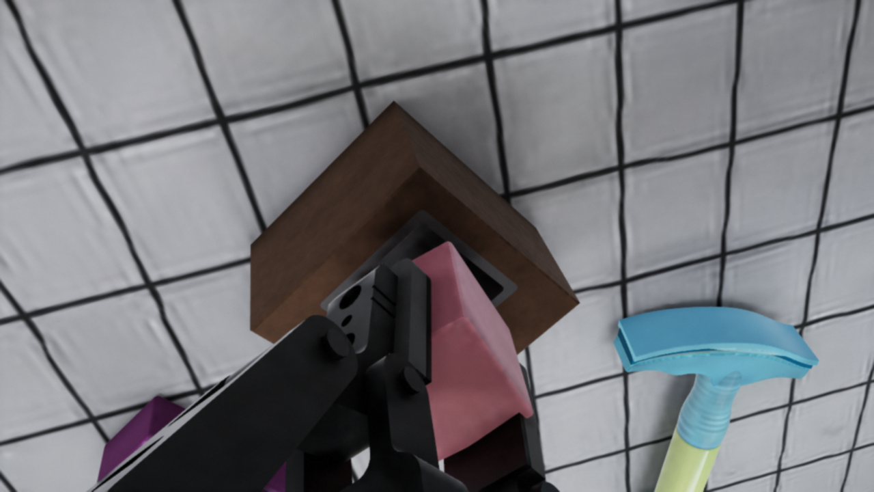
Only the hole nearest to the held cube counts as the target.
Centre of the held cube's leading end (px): [427, 314]
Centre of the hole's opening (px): [421, 296]
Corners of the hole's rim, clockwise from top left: [333, 304], [421, 222], [505, 288], [421, 361]
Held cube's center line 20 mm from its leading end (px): [433, 364]
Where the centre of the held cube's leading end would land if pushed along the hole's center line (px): [419, 289]
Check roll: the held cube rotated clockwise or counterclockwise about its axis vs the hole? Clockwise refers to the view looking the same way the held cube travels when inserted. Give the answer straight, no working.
Clockwise
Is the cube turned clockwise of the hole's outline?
Yes.
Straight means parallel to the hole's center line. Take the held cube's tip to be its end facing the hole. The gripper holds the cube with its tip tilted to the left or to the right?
The tip is tilted to the right.
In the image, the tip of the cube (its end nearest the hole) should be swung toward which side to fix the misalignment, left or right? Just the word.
left
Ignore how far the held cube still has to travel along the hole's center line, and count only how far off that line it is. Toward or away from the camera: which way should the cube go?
Away from the camera
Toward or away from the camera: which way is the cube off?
Toward the camera
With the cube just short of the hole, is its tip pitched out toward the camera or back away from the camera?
Back away from the camera
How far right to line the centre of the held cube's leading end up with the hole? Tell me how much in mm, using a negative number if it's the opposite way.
0
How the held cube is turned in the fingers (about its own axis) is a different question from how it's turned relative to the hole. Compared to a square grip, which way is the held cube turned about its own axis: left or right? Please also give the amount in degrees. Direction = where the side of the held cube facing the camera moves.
Right, 10°
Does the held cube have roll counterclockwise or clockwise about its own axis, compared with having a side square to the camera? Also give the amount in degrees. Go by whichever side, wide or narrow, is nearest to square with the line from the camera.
Counterclockwise, 24°
